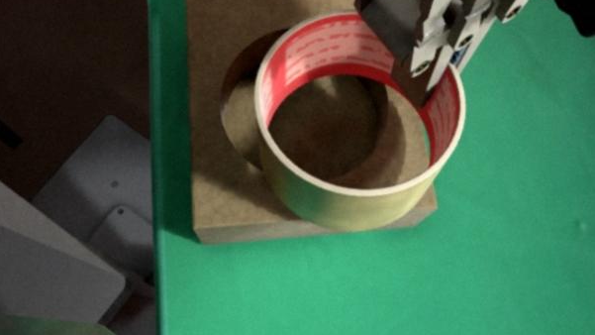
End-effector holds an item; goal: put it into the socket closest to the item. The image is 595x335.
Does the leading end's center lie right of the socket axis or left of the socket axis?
Right
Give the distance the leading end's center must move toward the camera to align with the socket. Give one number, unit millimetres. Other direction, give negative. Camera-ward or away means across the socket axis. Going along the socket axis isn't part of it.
-21.2
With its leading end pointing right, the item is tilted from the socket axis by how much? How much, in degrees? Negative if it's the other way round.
3
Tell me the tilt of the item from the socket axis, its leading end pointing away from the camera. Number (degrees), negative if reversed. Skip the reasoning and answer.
-4
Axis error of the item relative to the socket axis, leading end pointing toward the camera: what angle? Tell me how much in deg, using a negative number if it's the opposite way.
4
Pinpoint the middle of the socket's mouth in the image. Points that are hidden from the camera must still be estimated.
(304, 101)
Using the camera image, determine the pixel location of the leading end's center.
(347, 145)
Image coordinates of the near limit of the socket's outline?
(282, 179)
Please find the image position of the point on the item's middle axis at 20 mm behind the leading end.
(351, 127)
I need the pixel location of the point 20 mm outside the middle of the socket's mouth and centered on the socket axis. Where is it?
(307, 83)
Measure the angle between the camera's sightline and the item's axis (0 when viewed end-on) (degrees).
24
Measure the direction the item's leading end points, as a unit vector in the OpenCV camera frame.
[-0.02, 0.41, 0.91]
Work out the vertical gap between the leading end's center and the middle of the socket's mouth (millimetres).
11.1
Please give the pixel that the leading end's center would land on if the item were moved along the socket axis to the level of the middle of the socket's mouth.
(344, 153)
